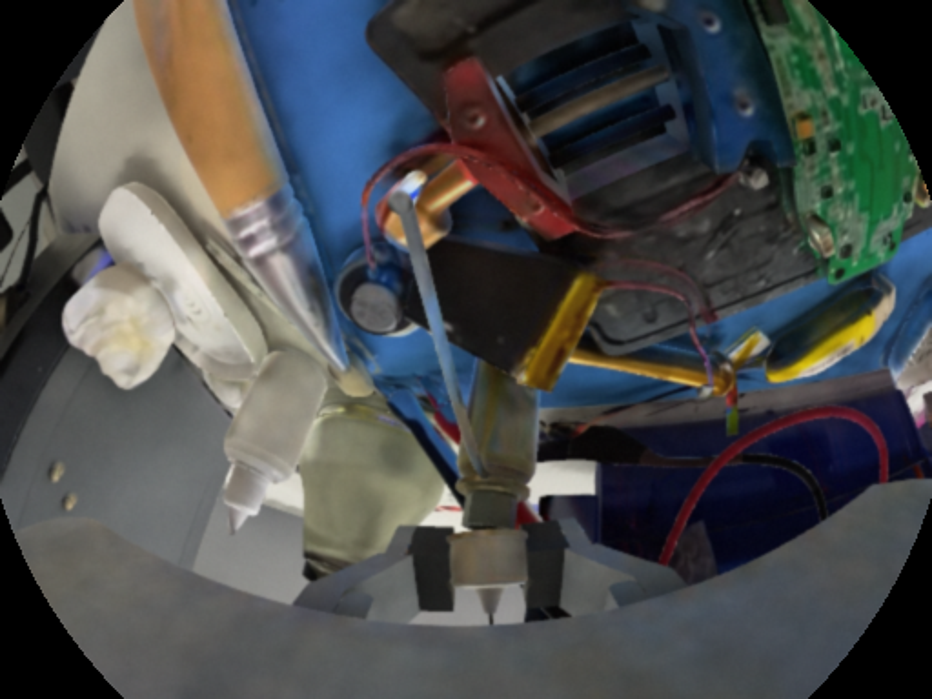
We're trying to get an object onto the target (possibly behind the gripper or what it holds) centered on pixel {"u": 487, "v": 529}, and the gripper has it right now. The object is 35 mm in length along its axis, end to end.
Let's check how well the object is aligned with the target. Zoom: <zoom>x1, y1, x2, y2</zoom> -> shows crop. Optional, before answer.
<zoom>380, 470, 570, 660</zoom>
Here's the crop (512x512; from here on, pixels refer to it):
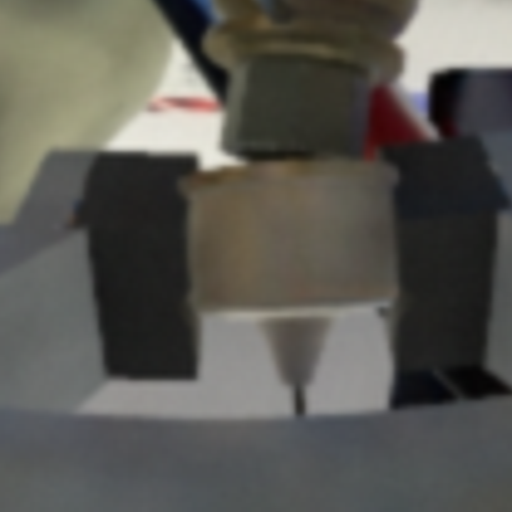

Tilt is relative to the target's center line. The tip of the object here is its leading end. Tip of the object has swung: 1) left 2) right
1

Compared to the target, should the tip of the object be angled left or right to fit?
Right.

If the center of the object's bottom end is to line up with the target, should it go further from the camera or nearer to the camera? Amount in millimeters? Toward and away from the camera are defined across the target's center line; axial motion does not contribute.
Unclear from this view: somewhere between 3 mm nearer and 9 mm further. I'd look again from closer, or from another side.

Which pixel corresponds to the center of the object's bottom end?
(288, 180)

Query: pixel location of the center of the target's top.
(290, 159)

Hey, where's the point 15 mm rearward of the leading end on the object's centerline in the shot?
(295, 339)

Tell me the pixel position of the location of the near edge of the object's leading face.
(291, 159)

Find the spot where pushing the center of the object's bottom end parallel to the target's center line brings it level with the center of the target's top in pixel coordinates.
(292, 151)
